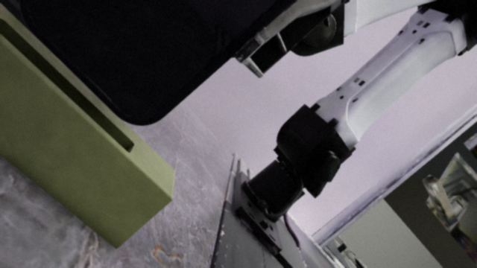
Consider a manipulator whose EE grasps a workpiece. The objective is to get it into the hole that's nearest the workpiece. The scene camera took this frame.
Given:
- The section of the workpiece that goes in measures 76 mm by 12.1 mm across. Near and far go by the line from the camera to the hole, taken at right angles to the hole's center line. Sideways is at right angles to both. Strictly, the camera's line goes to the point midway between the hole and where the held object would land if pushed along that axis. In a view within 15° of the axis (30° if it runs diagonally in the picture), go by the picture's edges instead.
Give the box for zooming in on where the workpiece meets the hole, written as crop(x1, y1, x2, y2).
crop(0, 0, 240, 240)
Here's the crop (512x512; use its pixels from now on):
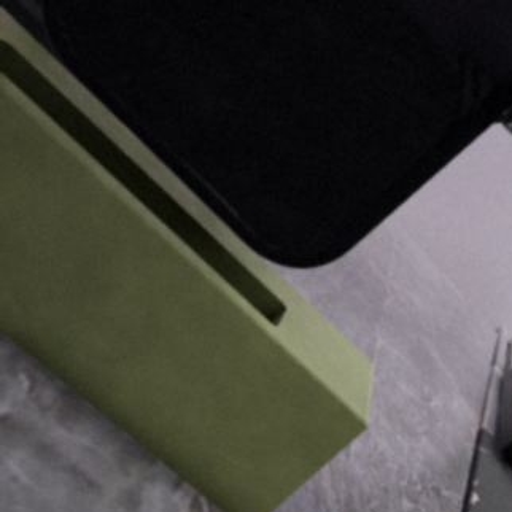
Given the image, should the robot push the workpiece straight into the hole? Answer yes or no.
No. Tilt the workpiece's upper end 7.4° away from the camera, pivoting on its bottom. Roll it 2.2° counterclockwise, as seen from its upper end. Shift the workpiece 0.28 cm away from the camera. Then slide it straight in.
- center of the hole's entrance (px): [144, 187]
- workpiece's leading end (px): [171, 158]
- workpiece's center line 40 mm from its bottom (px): [306, 26]
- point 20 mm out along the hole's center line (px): [211, 124]
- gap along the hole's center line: 0.94 cm
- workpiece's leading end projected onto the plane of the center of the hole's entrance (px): [139, 189]
